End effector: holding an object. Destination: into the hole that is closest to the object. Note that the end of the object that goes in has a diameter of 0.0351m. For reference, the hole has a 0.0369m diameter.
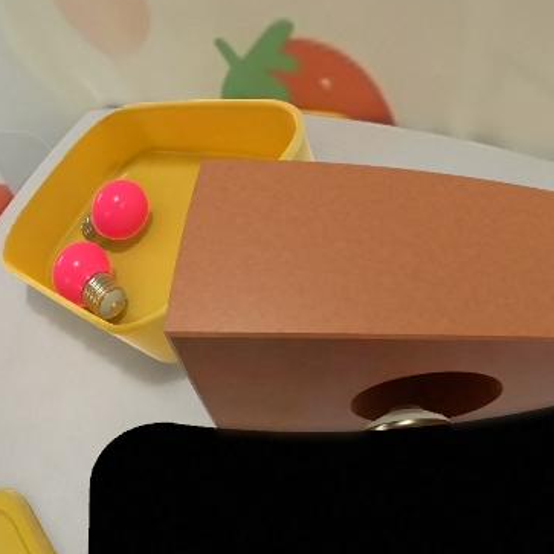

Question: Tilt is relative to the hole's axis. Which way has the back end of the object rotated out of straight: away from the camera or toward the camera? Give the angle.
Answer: Away from the camera, 3°
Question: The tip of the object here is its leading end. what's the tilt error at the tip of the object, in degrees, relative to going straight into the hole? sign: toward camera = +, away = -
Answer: +3°
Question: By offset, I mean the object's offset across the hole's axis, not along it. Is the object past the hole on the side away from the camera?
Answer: No
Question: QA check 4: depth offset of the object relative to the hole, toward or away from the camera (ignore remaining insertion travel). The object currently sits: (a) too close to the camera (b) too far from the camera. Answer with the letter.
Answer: a
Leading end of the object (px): (404, 406)
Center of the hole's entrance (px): (427, 401)
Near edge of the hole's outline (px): (426, 373)
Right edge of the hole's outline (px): (502, 391)
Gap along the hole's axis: 1.1 mm
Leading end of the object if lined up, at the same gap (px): (427, 405)
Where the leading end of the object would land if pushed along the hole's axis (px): (404, 401)
